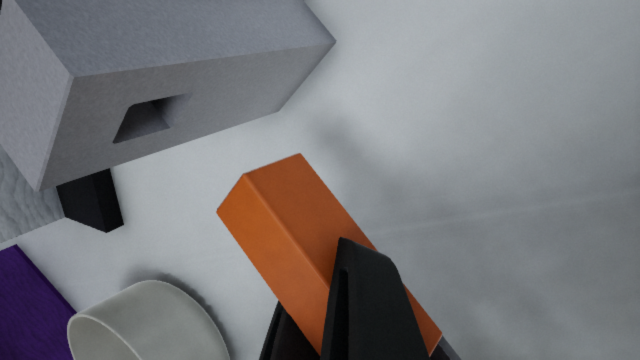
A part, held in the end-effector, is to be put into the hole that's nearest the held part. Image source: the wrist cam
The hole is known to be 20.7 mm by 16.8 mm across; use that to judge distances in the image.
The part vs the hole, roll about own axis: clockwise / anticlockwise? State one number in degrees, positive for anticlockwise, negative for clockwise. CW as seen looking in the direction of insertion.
1

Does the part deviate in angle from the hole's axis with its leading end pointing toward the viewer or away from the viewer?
away

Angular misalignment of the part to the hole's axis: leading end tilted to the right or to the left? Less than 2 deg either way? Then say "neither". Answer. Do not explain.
neither

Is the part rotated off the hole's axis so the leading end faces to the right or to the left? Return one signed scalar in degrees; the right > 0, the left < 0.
1

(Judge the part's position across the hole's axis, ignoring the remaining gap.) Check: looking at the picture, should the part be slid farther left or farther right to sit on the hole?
Farther left

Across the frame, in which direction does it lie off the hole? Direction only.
right

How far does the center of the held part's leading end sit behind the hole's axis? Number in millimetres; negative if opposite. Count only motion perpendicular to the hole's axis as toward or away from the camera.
-16.2

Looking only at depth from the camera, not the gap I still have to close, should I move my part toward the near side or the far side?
Toward the far side.
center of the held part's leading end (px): [258, 180]
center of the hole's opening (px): [154, 117]
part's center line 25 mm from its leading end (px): [322, 265]
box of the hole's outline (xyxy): [111, 91, 194, 144]
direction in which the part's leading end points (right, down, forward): [-0.61, -0.77, 0.17]
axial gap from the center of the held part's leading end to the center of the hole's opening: 34.3 mm
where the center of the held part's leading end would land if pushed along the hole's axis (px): [172, 69]
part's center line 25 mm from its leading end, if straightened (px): [323, 264]
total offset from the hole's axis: 19.6 mm
